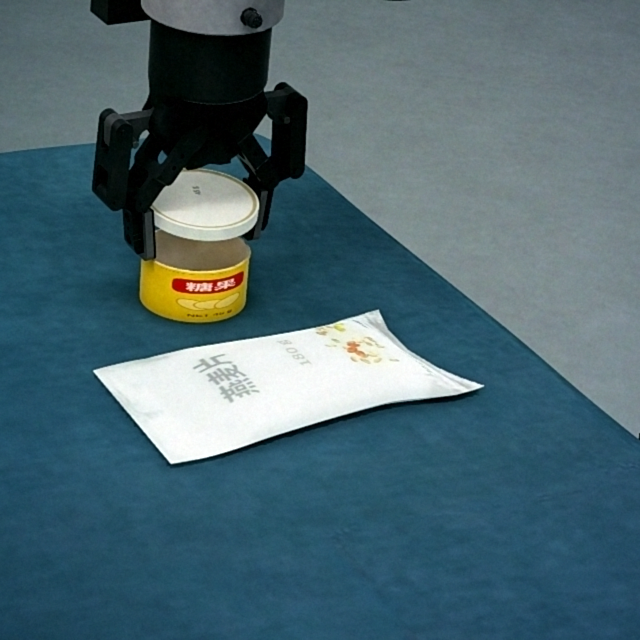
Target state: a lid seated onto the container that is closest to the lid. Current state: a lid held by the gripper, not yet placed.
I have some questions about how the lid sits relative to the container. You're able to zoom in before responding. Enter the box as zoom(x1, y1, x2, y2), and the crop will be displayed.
zoom(110, 130, 320, 340)
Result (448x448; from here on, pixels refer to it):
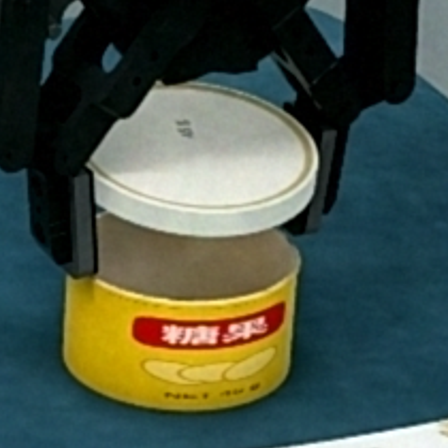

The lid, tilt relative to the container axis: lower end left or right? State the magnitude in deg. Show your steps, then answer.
Lower end at (191, 169)
10 mm back along its center line: (194, 141)
If it were straight, that would be at (193, 139)
The difference has a component of 1.7 px right
At about 3.31 px/mm, that's 1.7 / 3.31 = 0.5 mm
Its tail end leans asin(0.5 / 10) = 3° that way, so its lower end points left
So: Left, 3 degrees

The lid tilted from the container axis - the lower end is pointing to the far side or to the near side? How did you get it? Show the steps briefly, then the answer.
If it were straight, the lid would be seen about 66° from end-on
It's seen about 59° from end-on
Its tail end leans 66 - 59 = 7° to the near side, so its lower end points to the far side
So: Far side

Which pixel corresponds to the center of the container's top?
(183, 251)

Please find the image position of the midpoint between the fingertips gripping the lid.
(182, 255)

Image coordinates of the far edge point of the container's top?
(186, 201)

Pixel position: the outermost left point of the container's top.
(65, 243)

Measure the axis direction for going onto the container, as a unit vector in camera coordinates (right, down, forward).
[-0.09, 0.88, 0.46]

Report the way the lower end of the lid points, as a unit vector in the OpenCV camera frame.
[-0.14, 0.82, 0.56]

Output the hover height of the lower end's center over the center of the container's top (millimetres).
27.9 mm

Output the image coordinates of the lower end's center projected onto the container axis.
(188, 168)

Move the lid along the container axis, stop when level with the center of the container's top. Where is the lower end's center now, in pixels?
(185, 252)

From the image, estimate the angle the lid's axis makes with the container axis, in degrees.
7 degrees
